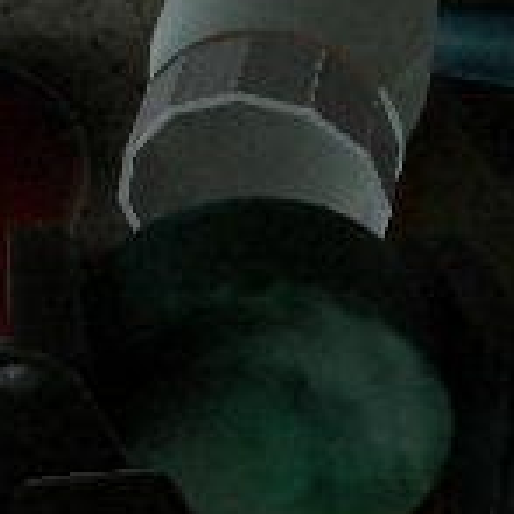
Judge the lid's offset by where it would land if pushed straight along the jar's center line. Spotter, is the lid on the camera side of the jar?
Yes
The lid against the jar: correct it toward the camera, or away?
away
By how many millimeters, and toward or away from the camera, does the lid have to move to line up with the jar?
2.7 mm away from the camera.
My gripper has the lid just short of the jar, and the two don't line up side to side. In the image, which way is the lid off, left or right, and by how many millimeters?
Right, 2.7 mm
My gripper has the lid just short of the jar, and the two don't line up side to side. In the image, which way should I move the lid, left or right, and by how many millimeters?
Left, 2.7 mm
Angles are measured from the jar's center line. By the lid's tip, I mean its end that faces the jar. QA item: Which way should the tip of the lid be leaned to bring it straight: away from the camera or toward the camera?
The tip should be leaned 6° toward the camera.
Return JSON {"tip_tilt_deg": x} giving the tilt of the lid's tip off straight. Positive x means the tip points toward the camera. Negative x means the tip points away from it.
{"tip_tilt_deg": -6}
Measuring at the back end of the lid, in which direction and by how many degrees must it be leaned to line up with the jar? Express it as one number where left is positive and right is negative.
+17°
